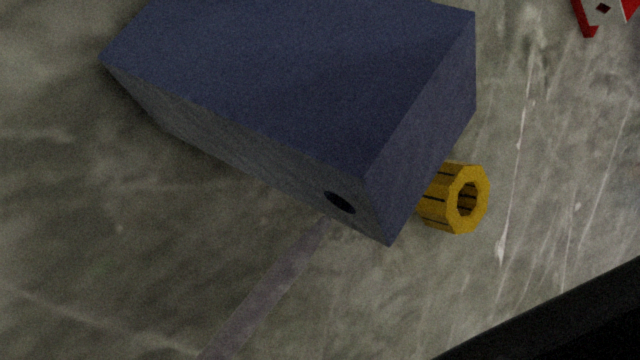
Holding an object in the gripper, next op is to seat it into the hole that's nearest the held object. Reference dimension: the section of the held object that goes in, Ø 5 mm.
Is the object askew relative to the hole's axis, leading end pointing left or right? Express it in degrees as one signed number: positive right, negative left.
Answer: 5
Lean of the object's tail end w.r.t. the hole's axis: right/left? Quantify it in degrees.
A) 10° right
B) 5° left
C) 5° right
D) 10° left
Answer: B
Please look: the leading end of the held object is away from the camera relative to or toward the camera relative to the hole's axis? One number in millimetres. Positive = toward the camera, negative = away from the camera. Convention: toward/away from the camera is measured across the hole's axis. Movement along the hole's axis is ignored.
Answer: 1.8
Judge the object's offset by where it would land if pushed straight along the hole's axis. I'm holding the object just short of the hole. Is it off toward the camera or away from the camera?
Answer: It's off toward the camera.
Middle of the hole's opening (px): (339,202)
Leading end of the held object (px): (329,217)
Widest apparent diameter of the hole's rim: 38 px
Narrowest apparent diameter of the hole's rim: 10 px
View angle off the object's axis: 76°
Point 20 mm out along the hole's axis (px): (282,286)
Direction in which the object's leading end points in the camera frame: [0.62, -0.73, 0.29]
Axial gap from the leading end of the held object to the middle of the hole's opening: 4.1 mm
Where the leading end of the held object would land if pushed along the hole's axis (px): (340,200)
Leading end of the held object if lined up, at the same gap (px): (328,219)
